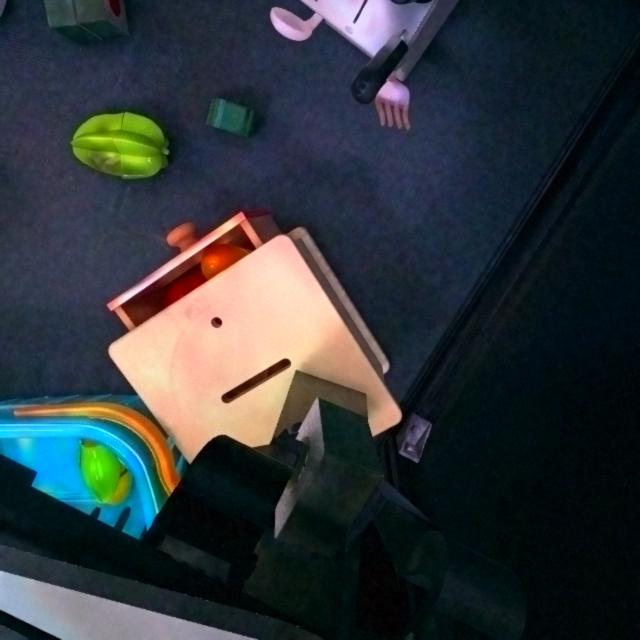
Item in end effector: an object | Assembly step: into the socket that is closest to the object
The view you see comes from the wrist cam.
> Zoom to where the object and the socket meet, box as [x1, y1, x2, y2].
[190, 380, 430, 620]
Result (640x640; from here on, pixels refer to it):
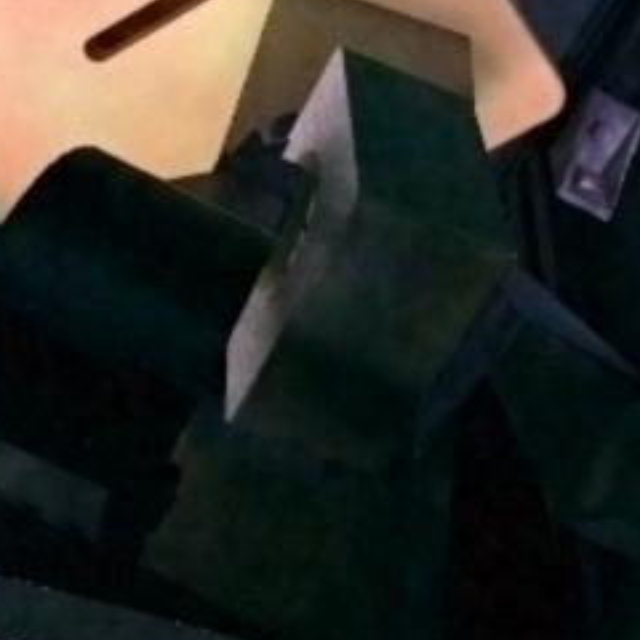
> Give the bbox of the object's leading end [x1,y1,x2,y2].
[224, 240, 376, 482]
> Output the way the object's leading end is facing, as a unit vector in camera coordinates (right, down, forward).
[-0.45, 0.85, 0.28]
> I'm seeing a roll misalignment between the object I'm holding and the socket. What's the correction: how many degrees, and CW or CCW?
9° CW
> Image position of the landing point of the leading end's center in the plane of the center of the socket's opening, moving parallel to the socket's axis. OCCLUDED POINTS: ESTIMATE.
(285, 383)
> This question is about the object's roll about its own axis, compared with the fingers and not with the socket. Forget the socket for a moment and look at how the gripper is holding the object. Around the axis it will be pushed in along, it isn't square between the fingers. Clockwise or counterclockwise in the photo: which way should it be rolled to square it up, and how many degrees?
clockwise, 10 degrees
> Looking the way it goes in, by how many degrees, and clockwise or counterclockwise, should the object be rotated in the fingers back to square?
It should be rotated 10° clockwise back to square.
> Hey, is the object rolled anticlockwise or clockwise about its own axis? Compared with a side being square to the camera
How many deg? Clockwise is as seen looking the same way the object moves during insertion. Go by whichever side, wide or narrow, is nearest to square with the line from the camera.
anticlockwise, 22°
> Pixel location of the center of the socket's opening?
(286, 372)
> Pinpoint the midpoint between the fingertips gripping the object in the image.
(366, 228)
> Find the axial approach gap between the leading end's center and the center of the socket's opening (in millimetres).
5 mm
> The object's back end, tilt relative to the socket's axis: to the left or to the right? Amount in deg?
right, 8°
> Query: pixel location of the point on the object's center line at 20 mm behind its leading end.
(362, 240)
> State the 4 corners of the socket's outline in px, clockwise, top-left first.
(229, 268), (372, 316), (356, 500), (181, 441)
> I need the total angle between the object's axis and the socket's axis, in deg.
8°
